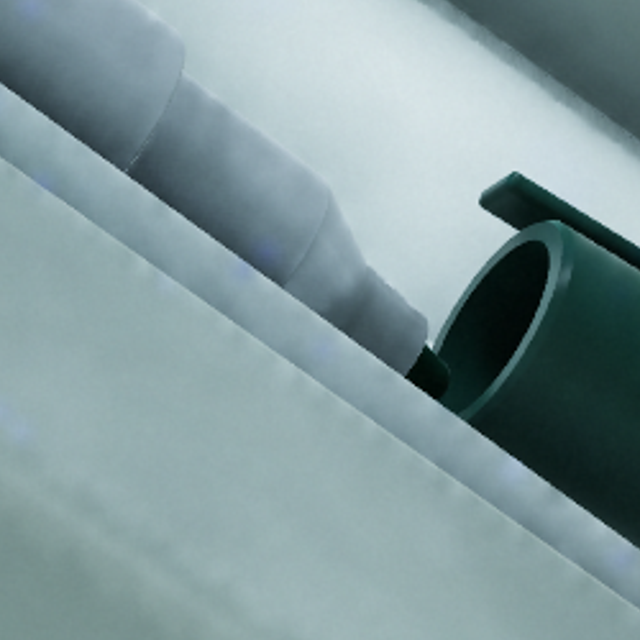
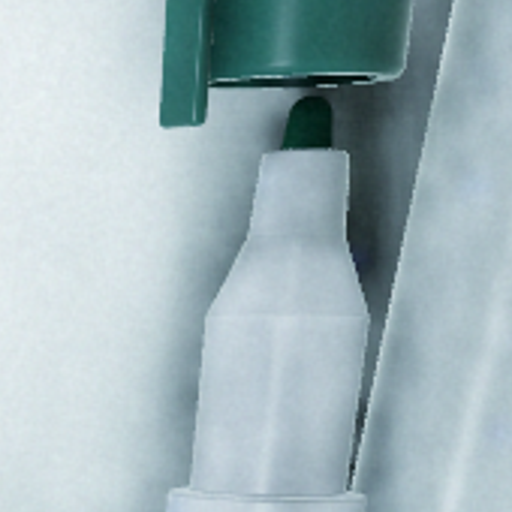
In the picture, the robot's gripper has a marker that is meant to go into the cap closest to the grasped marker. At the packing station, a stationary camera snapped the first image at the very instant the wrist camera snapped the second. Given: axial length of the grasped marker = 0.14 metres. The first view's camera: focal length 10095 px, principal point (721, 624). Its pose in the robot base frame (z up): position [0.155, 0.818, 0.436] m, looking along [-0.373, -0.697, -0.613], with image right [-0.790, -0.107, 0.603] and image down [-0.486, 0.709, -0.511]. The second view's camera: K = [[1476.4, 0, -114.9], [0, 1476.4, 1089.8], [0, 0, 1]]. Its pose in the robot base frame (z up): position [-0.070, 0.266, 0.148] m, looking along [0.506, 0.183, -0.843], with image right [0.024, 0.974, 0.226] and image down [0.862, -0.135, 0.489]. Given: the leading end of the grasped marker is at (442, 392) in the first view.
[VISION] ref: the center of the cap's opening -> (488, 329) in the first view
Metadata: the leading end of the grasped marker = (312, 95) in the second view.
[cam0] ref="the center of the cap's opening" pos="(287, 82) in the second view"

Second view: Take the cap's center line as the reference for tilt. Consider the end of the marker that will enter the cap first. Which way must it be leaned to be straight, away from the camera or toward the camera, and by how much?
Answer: Toward the camera, 5°

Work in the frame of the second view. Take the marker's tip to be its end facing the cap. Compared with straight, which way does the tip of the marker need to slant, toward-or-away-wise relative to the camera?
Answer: Toward the camera

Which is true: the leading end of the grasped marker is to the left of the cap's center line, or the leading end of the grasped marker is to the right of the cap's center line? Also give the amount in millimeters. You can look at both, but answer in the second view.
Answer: 2.1 mm right

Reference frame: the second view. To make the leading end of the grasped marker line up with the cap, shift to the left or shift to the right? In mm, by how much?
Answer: 2.1 mm left

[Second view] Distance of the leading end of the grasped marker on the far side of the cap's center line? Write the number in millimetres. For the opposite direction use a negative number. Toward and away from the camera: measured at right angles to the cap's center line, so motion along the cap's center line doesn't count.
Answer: 4.9

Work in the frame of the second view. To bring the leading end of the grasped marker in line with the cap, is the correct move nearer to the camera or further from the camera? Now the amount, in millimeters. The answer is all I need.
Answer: 4.9 mm nearer
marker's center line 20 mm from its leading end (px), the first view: (217, 224)
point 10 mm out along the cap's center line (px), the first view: (369, 256)
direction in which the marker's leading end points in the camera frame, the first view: [0.74, 0.55, 0.38]
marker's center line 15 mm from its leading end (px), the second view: (288, 304)
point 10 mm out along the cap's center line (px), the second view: (273, 229)
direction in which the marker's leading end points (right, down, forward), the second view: [0.01, -0.90, -0.44]
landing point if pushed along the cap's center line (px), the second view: (313, 84)
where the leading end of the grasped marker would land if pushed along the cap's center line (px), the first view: (451, 397)
